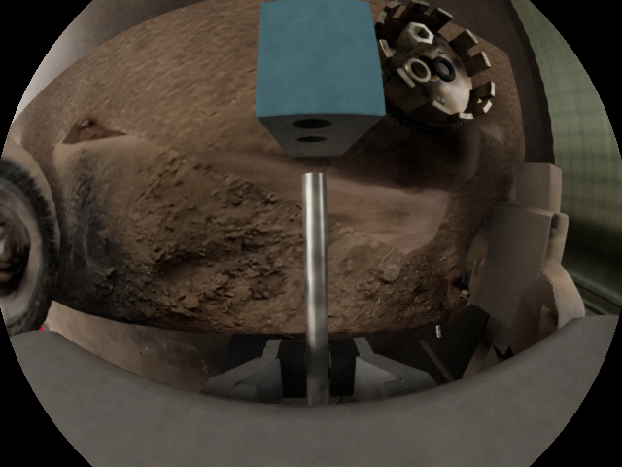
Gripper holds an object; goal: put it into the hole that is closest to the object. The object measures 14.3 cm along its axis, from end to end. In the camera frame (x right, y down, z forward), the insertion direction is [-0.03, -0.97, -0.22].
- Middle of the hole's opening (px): [311, 124]
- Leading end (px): [313, 176]
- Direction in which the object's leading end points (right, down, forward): [-0.02, -1.00, 0.01]
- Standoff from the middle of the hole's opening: 19.8 mm
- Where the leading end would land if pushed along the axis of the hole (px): [312, 123]
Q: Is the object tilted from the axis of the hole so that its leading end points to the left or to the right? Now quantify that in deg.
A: 0.2° right
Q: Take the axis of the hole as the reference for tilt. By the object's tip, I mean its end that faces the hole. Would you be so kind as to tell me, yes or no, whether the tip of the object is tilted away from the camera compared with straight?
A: Yes
